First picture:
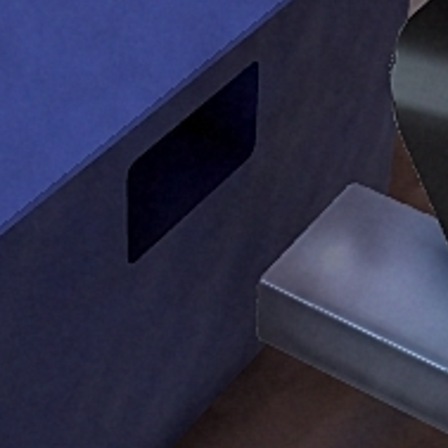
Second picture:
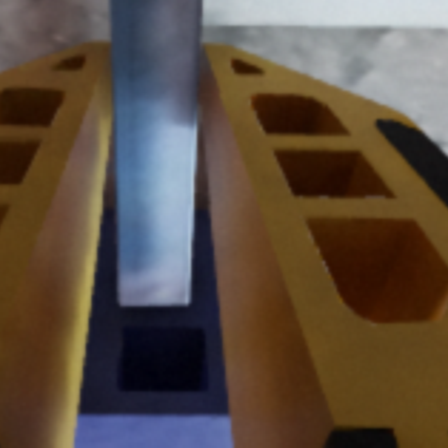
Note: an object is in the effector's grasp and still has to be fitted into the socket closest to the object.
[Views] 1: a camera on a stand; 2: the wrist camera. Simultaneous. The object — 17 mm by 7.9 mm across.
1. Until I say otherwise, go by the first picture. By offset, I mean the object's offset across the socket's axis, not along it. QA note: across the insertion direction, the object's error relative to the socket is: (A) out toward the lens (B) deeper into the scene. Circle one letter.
B

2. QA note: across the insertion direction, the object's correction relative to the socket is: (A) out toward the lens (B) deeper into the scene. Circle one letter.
A

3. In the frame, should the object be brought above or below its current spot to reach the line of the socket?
Above

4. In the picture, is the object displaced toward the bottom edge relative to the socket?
Yes
